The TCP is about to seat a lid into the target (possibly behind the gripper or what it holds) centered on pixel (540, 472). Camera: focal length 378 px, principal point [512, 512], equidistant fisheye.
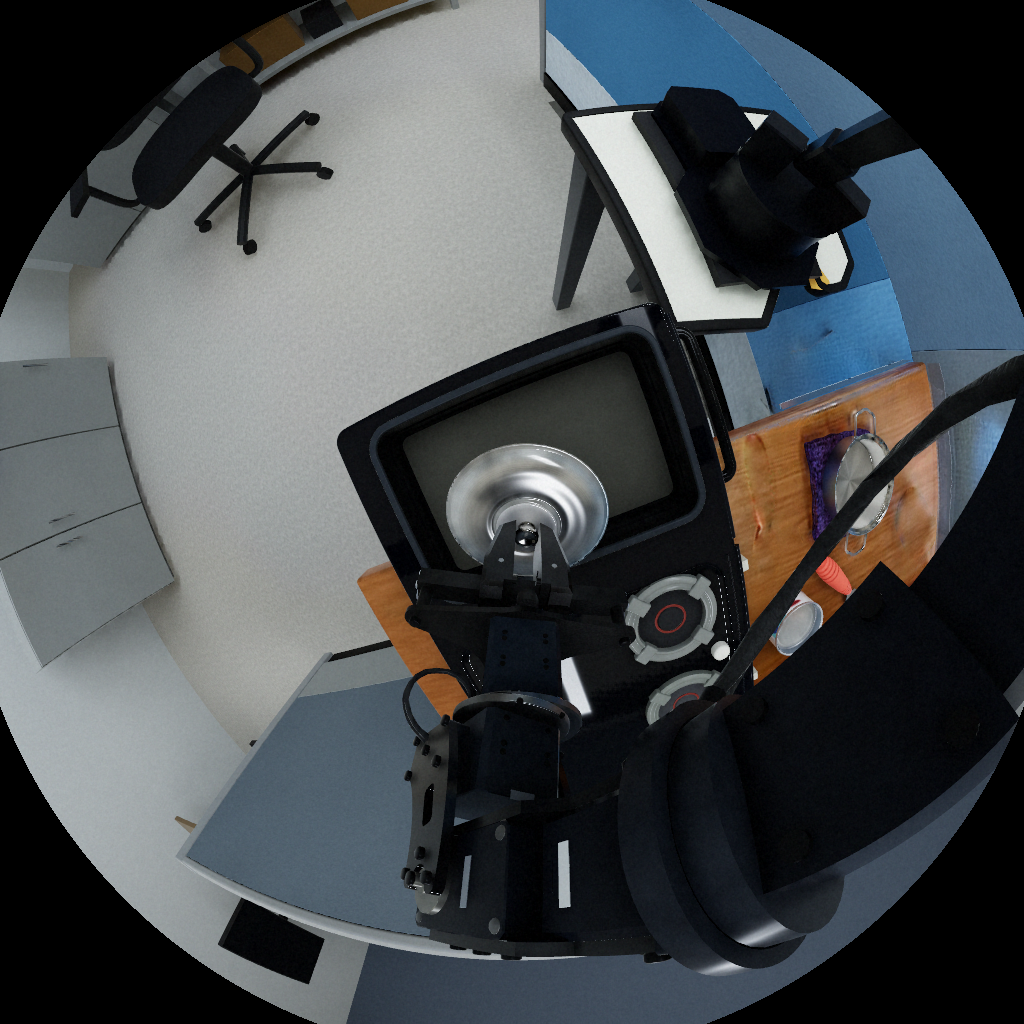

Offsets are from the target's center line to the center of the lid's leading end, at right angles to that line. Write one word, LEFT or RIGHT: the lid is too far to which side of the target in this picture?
LEFT
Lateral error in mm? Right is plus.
-8.2 mm
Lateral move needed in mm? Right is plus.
8.2 mm
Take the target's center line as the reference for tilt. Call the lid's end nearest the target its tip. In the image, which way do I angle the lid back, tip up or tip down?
Tip down
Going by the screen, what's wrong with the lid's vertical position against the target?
It's low
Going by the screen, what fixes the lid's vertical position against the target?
Bring it higher
